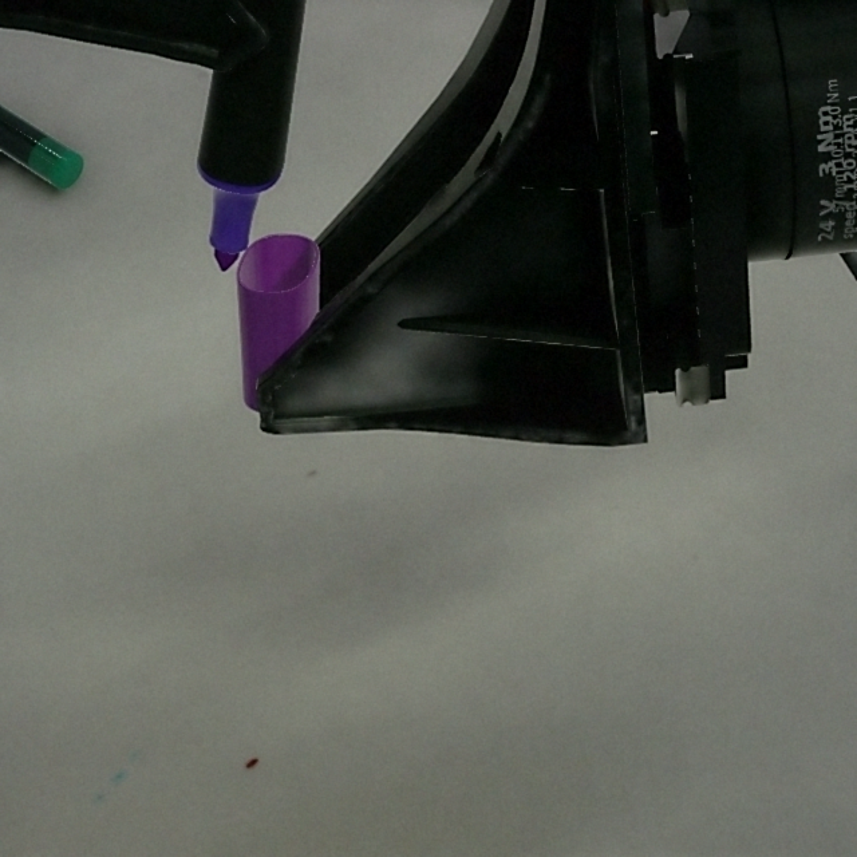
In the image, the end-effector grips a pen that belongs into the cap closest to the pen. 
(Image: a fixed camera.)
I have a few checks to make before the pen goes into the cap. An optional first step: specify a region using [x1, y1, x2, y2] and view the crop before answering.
[40, 90, 400, 450]
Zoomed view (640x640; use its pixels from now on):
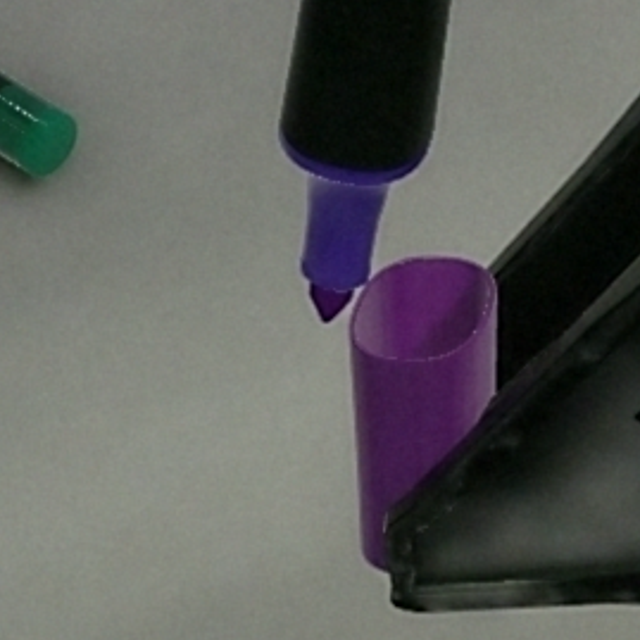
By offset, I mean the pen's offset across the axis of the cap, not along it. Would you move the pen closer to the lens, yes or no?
No
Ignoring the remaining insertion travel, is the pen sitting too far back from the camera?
No.
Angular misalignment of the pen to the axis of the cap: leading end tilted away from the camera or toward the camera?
away
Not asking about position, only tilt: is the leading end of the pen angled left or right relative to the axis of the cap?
left
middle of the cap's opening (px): (422, 307)
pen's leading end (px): (326, 323)
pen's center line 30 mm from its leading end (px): (362, 92)
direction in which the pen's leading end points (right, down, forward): [-0.18, 0.82, 0.55]
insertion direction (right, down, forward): [-0.01, 0.85, 0.52]
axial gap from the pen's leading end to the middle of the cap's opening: 6.2 mm
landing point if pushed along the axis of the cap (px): (328, 371)
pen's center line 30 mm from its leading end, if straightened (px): (316, 84)
